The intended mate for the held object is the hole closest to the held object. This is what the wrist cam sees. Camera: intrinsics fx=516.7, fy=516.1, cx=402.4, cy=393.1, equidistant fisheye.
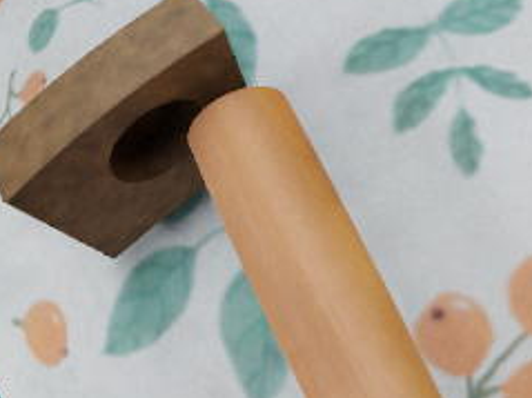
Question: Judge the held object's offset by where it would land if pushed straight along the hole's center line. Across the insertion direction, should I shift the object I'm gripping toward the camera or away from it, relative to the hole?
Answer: I should shift it toward the camera.
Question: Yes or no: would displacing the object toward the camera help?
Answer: Yes
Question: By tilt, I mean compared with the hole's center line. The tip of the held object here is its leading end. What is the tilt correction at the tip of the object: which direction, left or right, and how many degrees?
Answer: Left, 10°
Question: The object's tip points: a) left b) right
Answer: b
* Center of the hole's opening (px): [159, 142]
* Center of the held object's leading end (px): [236, 118]
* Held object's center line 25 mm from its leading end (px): [275, 198]
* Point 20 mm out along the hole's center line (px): [198, 198]
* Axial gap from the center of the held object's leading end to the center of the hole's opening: 4.8 mm
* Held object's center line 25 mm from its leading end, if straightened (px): [290, 187]
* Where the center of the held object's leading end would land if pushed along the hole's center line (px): [227, 106]
